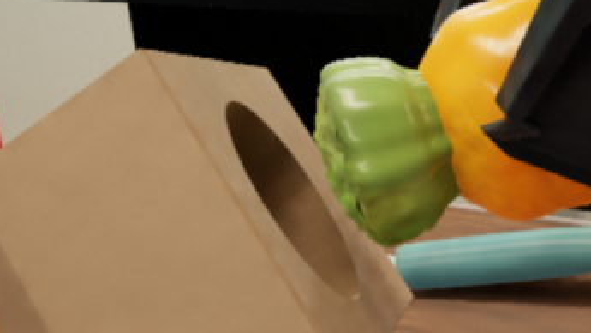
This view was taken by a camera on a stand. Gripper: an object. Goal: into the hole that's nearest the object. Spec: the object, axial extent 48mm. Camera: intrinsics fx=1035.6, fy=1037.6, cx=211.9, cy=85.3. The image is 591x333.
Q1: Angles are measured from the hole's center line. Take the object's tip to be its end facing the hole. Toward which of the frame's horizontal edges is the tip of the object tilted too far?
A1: Toward the top edge

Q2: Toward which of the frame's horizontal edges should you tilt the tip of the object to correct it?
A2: Toward the bottom edge

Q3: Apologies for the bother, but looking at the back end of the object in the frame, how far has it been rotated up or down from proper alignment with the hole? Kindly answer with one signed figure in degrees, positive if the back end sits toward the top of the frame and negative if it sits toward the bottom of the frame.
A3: -18°

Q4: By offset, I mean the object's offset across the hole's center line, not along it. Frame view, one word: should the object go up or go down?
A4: down

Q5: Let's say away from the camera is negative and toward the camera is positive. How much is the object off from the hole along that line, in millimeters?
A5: -4.1 mm

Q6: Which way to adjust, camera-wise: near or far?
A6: Near.

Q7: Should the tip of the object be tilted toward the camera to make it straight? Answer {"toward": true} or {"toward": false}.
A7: {"toward": false}

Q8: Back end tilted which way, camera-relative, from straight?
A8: Away from the camera.

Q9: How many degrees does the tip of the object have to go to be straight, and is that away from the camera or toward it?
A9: 9°, away from the camera
